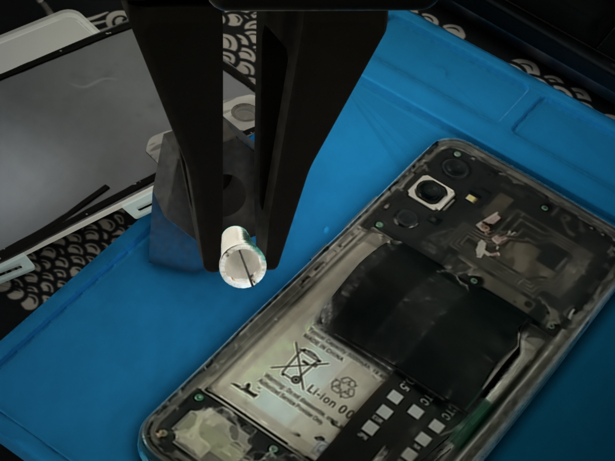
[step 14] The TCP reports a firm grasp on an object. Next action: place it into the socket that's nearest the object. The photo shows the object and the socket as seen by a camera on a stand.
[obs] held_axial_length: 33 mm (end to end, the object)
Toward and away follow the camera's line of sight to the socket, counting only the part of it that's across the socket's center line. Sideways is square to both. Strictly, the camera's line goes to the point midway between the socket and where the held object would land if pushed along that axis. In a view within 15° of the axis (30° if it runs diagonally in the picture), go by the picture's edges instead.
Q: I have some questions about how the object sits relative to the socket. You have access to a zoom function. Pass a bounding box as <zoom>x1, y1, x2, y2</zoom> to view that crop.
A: <zoom>120, 140, 300, 320</zoom>
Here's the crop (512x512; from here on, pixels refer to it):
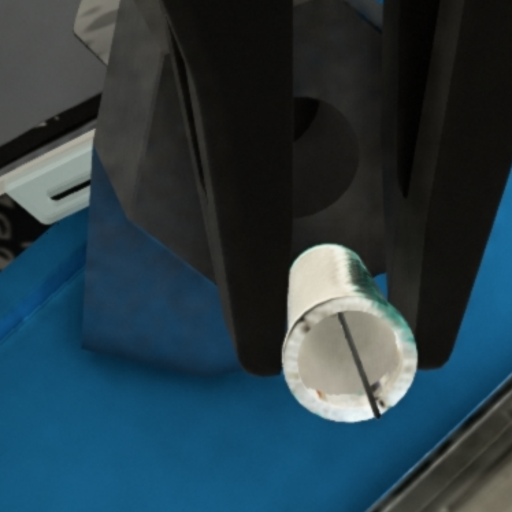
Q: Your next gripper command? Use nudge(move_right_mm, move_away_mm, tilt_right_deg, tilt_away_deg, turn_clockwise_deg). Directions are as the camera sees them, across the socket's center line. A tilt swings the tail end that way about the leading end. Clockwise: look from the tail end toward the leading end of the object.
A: nudge(3.2, -5.1, 4, 3, 0)
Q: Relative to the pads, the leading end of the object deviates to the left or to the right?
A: Right
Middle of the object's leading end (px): (327, 280)
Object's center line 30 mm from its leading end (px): (362, 394)
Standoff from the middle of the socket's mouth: 1.77 cm
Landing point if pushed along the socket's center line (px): (291, 218)
